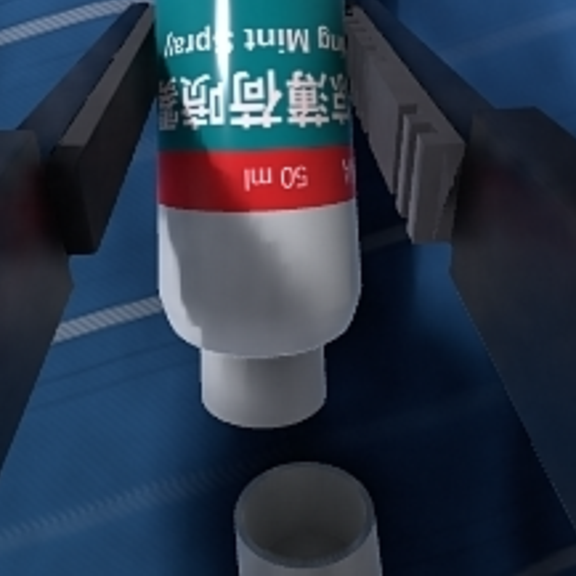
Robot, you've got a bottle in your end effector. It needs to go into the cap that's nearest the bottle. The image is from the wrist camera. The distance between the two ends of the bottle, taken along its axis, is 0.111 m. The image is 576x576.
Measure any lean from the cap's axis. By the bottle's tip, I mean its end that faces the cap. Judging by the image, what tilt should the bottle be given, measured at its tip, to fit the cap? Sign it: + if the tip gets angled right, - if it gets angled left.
4°
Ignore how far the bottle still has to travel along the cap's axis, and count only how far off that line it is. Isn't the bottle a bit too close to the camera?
Yes
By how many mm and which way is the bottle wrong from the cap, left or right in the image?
4.8 mm left
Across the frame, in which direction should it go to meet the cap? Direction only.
right
